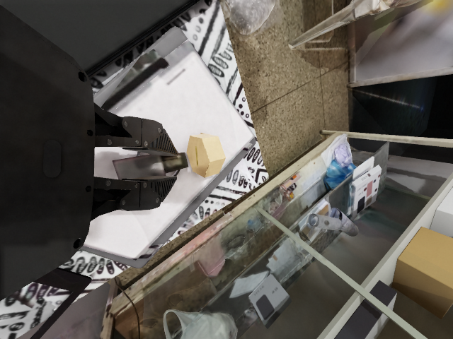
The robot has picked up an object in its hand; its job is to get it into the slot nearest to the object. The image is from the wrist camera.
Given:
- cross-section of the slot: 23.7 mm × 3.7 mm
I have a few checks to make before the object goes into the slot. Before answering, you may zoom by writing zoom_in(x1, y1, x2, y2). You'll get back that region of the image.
zoom_in(110, 110, 220, 220)
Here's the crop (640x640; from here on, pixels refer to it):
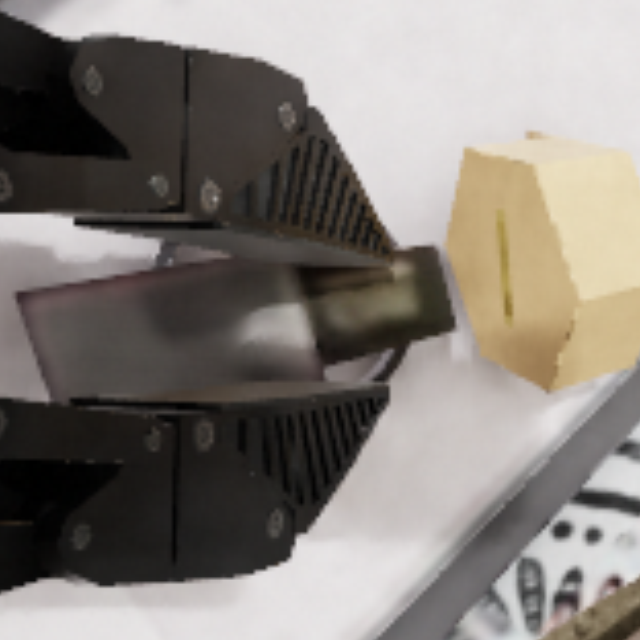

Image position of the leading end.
(447, 286)

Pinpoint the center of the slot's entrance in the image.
(504, 270)

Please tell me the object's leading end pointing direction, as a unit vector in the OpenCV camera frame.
[0.75, -0.25, 0.61]

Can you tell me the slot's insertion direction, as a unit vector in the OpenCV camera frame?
[0.76, -0.24, 0.61]

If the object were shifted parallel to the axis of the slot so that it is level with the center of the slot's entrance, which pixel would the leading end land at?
(476, 280)

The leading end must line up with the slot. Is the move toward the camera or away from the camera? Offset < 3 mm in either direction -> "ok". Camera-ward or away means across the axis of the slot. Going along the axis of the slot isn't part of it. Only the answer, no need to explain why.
Toward

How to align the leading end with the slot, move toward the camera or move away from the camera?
Toward

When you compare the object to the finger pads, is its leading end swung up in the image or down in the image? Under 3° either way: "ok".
Up

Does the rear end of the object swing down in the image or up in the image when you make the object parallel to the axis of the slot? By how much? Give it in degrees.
0°
